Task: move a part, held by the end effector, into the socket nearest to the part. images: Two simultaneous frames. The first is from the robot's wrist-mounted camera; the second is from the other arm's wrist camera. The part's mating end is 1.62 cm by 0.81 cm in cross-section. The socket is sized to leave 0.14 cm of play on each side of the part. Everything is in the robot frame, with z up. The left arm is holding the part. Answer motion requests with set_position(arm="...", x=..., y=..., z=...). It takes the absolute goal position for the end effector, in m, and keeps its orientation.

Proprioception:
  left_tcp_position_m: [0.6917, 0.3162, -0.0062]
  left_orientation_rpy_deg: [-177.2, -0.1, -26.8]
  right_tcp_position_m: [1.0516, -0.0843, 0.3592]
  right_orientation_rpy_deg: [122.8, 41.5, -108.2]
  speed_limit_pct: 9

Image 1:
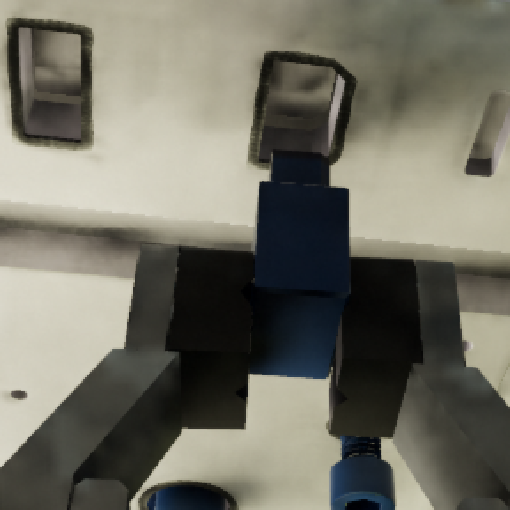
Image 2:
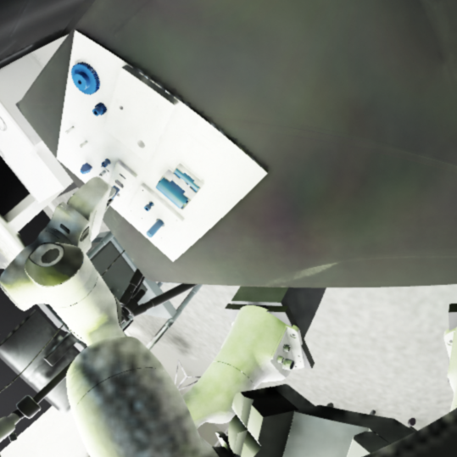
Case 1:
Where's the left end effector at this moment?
[0.6917, 0.3162, -0.0062]

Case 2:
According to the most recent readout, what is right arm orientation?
[122.8, 41.5, -108.2]
